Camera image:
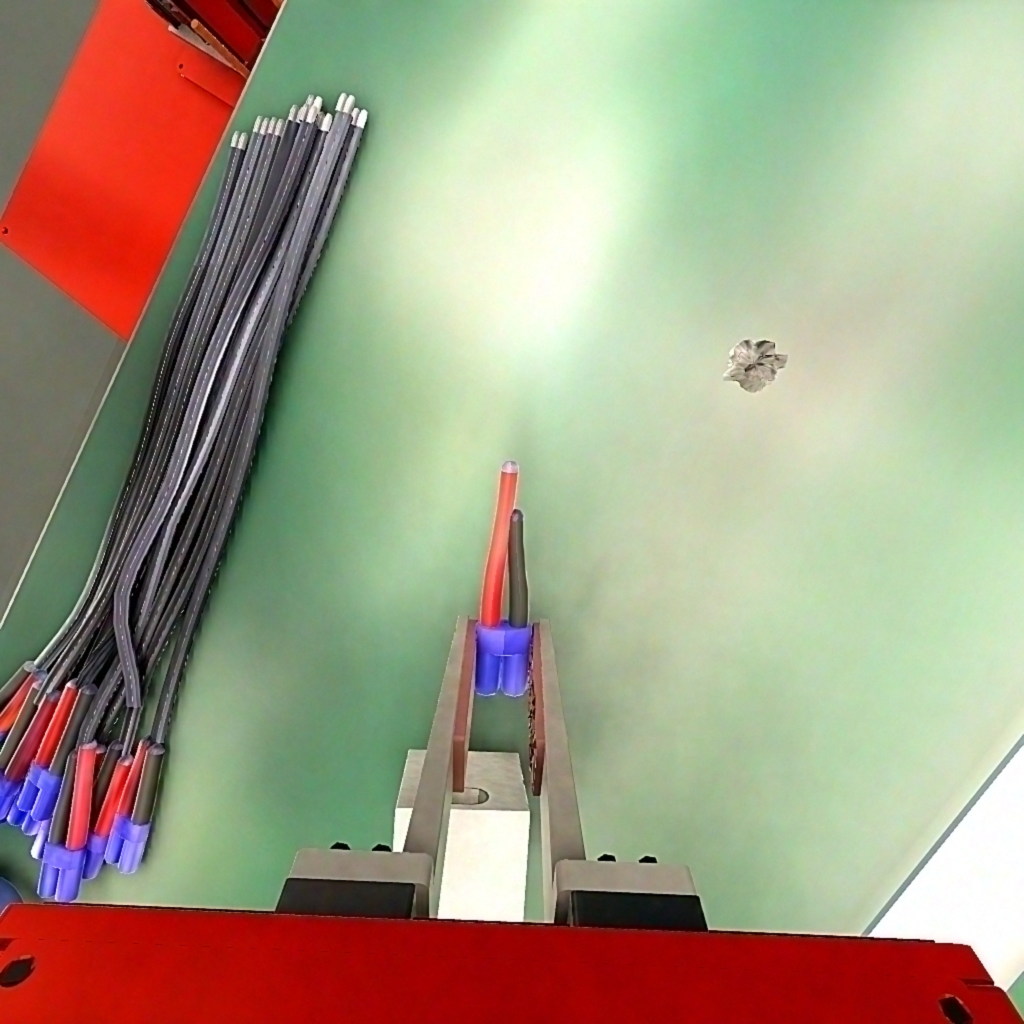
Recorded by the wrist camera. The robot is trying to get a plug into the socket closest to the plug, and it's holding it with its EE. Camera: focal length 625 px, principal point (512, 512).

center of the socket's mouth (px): (456, 795)
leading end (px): (499, 689)
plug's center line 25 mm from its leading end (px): (504, 621)
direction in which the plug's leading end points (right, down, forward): [-0.06, 0.95, 0.29]
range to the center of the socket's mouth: 22.6 cm
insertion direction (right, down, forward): [-0.06, 1.00, 0.03]
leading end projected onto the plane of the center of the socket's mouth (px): (493, 791)
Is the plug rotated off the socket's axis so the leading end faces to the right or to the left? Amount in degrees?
0.3° right
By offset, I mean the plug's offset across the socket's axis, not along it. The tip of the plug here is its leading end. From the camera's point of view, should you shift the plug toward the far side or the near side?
The near side
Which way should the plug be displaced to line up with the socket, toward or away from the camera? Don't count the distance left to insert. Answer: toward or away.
toward
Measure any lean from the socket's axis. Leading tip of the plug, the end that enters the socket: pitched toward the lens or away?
Away
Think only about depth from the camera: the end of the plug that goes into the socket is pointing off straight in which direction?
Away from the camera
